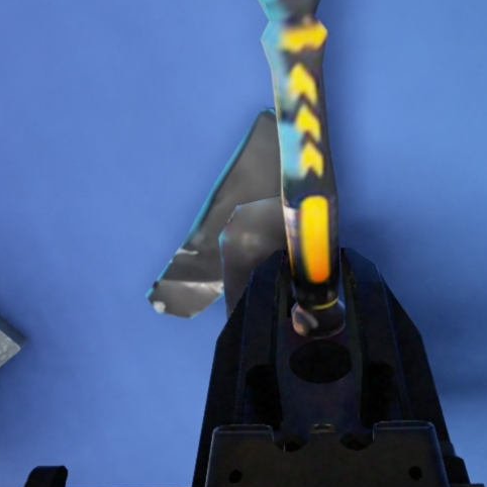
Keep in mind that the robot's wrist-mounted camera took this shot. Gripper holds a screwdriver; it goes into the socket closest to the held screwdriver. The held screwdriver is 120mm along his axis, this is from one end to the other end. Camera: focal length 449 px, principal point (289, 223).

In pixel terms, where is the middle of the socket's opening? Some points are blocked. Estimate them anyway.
(321, 360)
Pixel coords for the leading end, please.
(319, 323)
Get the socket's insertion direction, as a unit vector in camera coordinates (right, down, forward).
[0.08, 0.81, 0.58]
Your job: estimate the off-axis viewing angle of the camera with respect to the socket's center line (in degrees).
37.0 degrees
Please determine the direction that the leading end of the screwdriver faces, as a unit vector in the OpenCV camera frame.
[0.10, 0.81, 0.59]
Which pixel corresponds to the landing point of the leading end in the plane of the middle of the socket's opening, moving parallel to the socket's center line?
(319, 336)
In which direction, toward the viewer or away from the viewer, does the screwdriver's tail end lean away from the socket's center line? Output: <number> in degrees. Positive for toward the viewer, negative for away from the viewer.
0.1
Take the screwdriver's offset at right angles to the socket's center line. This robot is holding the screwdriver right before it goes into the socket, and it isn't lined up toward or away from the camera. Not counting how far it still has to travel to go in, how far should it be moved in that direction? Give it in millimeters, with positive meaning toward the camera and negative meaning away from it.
+10.8 mm
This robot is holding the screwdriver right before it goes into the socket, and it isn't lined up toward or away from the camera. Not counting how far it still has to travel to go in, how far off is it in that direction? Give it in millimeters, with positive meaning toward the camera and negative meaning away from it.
-10.8 mm
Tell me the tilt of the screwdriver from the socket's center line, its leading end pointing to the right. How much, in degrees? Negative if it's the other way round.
0.8
